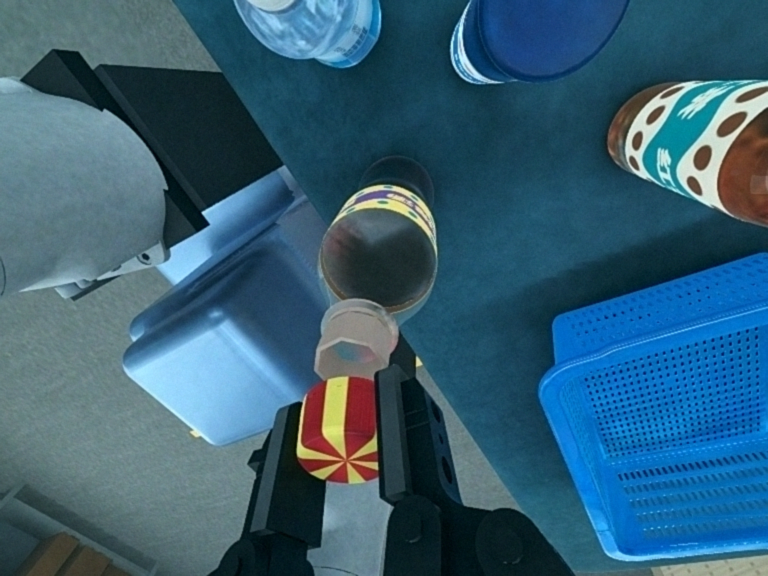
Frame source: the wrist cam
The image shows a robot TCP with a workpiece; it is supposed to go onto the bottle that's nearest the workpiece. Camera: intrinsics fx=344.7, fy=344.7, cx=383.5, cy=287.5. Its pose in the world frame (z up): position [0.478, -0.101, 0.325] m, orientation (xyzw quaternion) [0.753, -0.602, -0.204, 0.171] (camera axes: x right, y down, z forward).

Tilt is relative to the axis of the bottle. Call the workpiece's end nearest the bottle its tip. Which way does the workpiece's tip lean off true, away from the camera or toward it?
Toward
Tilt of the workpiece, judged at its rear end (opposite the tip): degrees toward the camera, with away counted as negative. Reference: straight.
-2.5°
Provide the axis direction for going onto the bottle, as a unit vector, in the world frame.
[0.00, 0.00, -1.00]
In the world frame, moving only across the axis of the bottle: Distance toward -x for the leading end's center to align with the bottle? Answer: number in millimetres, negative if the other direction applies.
-10.3
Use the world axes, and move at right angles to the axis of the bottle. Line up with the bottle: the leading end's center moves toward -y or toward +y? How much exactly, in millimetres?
+y, 3.2 mm
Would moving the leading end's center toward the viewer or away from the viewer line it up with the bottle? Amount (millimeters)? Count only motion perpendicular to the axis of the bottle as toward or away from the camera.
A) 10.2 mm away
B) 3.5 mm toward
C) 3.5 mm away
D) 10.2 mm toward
D
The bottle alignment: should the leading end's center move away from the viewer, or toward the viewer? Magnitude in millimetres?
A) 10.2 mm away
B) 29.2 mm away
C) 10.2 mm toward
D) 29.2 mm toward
C
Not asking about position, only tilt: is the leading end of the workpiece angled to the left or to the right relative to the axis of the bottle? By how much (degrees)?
Left, 6.9°
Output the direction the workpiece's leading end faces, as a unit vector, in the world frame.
[0.05, 0.12, -0.99]
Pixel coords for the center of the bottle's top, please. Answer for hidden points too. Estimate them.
(350, 367)
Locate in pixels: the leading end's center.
(350, 408)
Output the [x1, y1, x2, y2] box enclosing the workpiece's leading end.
[303, 375, 398, 435]
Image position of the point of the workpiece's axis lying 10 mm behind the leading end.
(348, 435)
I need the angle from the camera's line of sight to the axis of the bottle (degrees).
44.7°
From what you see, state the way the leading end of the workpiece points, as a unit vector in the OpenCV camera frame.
[-0.01, -0.56, 0.83]
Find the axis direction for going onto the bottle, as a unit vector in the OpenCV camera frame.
[0.10, -0.50, 0.86]
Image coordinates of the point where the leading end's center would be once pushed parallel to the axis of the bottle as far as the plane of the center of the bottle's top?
(355, 390)
